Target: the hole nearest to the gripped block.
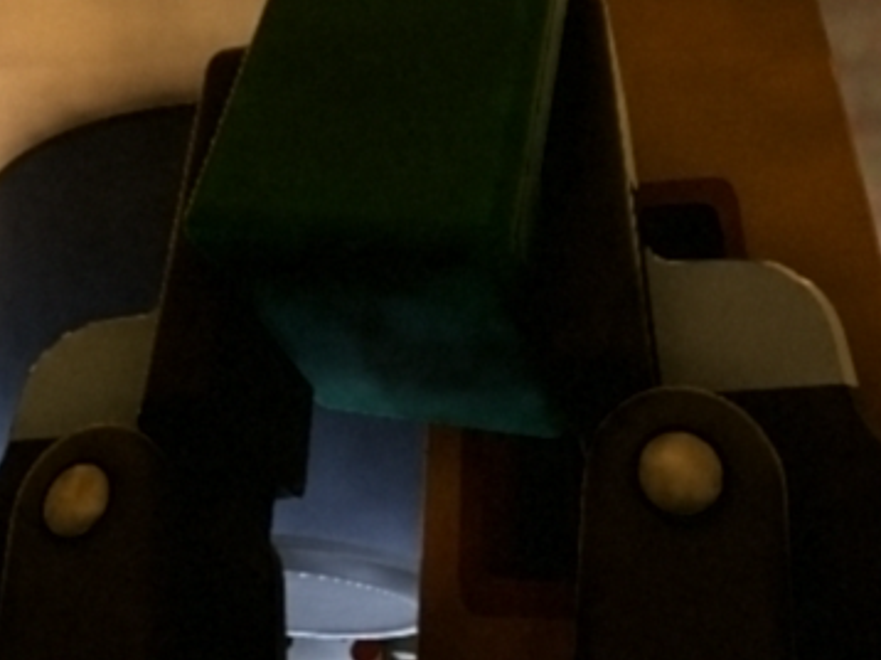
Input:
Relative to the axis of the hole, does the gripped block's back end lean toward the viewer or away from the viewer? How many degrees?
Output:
0 deg

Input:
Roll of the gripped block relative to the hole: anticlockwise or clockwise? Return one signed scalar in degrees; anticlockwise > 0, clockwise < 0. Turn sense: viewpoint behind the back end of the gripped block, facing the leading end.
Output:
-9

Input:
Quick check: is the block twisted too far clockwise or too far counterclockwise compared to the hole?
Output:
clockwise

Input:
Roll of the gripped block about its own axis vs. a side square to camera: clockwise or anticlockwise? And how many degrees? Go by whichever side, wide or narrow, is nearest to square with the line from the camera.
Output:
clockwise, 29 deg

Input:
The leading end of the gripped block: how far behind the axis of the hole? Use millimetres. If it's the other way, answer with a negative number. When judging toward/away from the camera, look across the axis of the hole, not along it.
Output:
12.6

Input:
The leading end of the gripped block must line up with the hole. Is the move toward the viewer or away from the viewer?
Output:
toward

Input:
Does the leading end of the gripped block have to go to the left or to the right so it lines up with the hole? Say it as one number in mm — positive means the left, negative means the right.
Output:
-8.9

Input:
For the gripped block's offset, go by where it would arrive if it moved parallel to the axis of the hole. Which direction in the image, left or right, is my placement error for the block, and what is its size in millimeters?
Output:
Left, 8.9 mm

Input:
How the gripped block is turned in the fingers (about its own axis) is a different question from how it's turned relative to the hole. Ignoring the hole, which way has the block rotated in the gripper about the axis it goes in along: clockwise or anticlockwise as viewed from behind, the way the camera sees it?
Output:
clockwise

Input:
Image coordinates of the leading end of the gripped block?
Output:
(471, 247)

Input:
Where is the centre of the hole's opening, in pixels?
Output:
(608, 374)

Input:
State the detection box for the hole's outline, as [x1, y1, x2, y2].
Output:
[480, 201, 774, 583]

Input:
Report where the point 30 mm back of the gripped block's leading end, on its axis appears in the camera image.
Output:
(403, 76)

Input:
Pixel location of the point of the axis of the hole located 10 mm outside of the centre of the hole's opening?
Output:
(596, 335)

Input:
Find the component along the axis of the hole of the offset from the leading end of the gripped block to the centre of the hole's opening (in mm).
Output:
13.0 mm

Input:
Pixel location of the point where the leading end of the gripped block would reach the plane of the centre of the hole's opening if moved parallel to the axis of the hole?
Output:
(495, 301)

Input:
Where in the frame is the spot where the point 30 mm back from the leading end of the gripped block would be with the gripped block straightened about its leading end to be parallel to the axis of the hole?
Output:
(397, 78)
